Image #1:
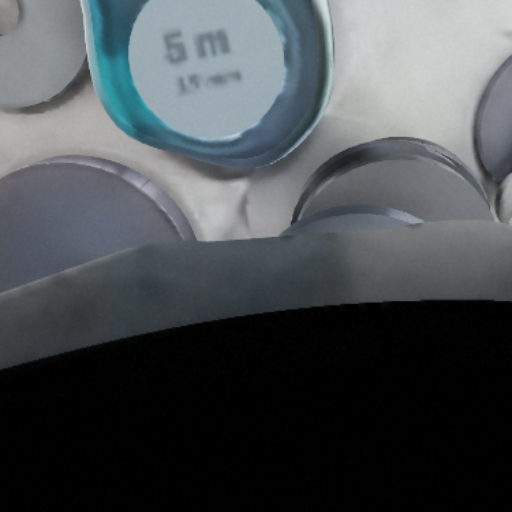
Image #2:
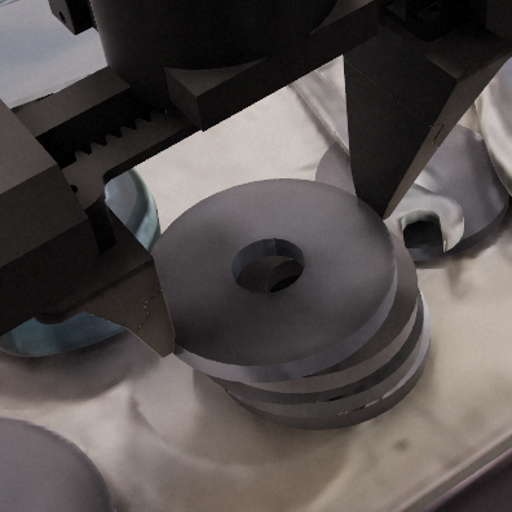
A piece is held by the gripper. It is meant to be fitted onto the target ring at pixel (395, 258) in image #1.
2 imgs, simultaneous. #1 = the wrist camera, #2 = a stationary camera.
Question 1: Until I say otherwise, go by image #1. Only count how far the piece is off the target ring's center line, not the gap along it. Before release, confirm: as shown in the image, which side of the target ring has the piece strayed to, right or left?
Left

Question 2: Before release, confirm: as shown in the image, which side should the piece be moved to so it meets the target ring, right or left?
Right

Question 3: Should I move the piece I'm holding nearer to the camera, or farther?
I should move it nearer.

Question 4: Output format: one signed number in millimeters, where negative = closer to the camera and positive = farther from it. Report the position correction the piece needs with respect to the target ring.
-5.9

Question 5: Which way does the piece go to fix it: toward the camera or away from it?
Toward the camera, 5.9 mm.

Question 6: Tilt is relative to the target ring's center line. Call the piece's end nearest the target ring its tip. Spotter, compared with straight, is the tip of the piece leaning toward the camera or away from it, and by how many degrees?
Away from the camera, 3°

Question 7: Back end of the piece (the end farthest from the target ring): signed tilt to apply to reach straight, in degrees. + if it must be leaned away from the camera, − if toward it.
3°

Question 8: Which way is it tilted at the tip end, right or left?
right

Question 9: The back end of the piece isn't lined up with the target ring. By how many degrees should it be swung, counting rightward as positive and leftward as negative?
+3°
